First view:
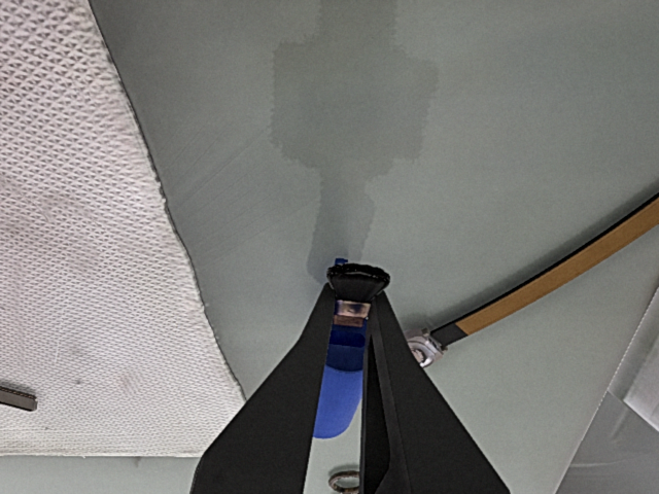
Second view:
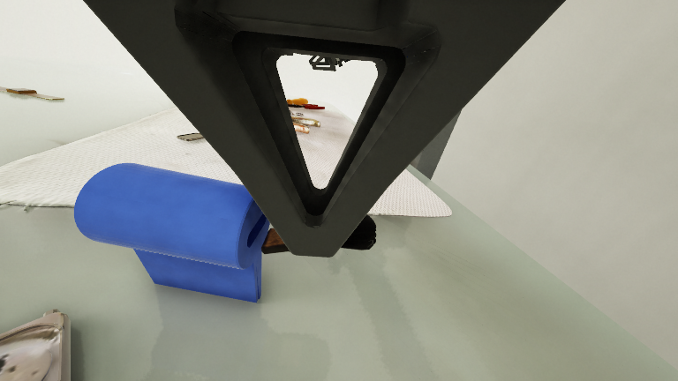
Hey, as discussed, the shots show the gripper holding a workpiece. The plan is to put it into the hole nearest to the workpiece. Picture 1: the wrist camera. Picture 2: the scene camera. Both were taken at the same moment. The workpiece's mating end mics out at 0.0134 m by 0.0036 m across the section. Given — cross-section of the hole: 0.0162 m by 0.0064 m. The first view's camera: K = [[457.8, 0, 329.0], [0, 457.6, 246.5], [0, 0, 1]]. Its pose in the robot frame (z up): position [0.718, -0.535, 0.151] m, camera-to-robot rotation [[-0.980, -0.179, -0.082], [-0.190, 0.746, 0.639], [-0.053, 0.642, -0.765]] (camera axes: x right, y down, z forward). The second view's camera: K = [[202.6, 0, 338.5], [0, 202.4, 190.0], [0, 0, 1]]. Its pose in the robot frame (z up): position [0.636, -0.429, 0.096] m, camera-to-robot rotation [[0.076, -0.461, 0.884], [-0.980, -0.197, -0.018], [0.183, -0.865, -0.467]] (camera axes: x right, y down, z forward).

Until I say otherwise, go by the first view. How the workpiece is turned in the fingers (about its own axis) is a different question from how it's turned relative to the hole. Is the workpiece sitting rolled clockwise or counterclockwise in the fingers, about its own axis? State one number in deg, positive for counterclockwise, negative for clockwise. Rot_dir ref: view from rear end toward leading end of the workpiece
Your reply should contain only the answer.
0
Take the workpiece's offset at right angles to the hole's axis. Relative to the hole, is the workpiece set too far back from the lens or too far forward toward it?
Too far back from the lens, 4.8 mm.
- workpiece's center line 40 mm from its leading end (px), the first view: [360, 269]
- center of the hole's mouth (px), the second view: [257, 228]
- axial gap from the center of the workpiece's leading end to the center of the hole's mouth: 3.3 mm
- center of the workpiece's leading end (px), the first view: [347, 322]
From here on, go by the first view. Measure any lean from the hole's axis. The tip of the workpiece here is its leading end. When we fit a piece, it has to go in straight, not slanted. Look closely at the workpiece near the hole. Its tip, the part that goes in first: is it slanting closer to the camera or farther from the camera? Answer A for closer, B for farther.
B
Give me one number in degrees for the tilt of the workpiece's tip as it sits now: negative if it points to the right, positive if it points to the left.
-2°
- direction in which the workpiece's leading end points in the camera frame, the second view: [-0.99, 0.13, 0.03]
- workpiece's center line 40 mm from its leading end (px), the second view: [373, 227]
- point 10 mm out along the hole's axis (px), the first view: [350, 320]
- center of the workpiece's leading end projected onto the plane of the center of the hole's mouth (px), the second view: [257, 239]
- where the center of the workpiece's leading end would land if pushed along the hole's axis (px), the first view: [345, 328]
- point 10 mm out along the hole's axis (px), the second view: [285, 233]
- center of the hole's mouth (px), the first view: [344, 338]
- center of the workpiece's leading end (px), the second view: [266, 240]
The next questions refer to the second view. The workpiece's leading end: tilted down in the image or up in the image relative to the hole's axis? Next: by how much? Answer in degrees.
down, 17°
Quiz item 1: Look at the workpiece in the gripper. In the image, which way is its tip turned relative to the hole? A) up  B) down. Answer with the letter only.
B
